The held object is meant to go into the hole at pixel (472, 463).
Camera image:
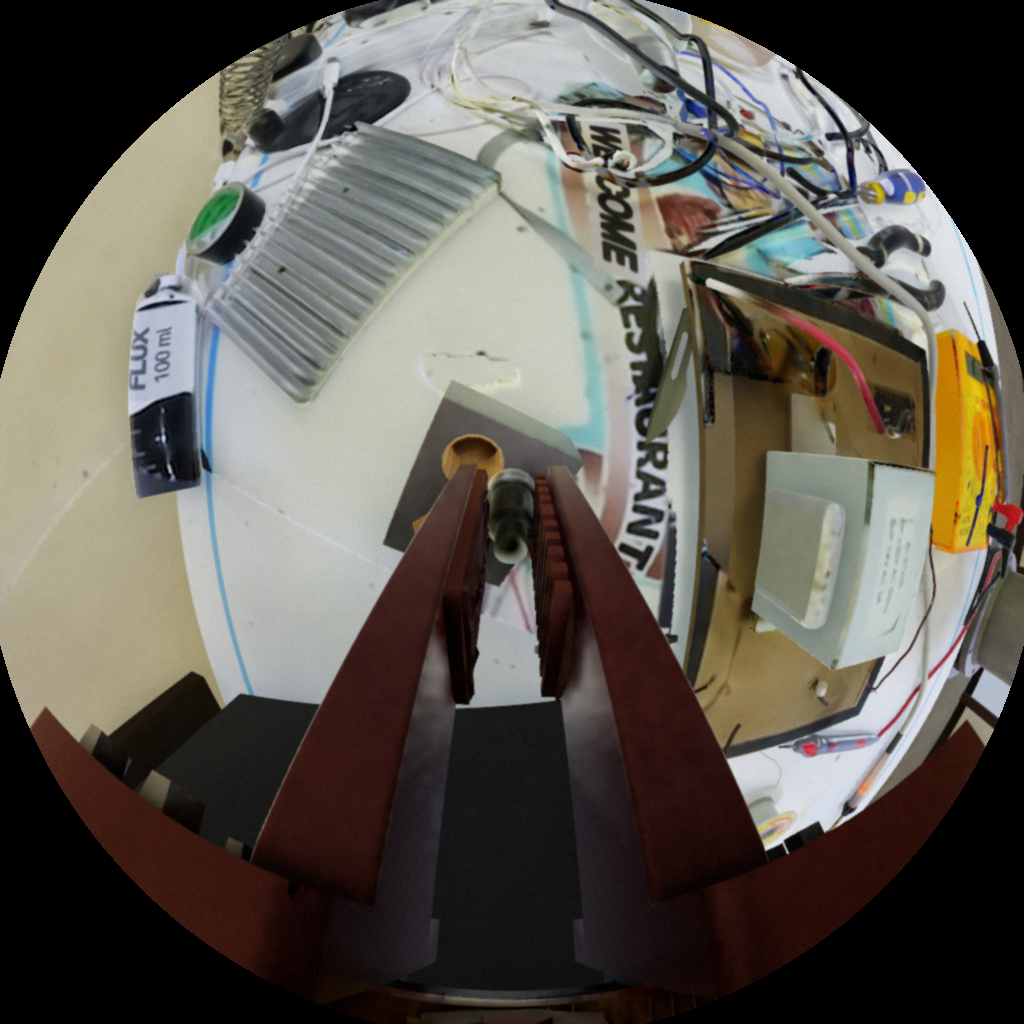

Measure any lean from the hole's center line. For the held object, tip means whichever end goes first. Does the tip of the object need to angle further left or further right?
Further left

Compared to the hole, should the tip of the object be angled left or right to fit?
Left.

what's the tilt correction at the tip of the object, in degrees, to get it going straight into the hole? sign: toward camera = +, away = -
+3°

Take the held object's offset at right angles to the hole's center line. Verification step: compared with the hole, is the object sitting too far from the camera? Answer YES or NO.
YES

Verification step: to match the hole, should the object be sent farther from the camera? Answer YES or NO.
NO

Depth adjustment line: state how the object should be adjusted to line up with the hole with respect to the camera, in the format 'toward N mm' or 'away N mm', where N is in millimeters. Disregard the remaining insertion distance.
toward 6 mm

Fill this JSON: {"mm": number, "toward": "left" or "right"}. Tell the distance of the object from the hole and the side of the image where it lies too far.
{"mm": 10, "toward": "right"}

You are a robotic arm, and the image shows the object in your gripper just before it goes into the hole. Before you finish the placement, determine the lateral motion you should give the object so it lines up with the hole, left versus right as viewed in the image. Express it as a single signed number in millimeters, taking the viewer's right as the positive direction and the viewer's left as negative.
-10 mm

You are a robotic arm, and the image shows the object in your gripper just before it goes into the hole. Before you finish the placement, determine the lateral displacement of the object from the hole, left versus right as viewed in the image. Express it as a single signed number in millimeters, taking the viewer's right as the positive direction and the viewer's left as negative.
+10 mm
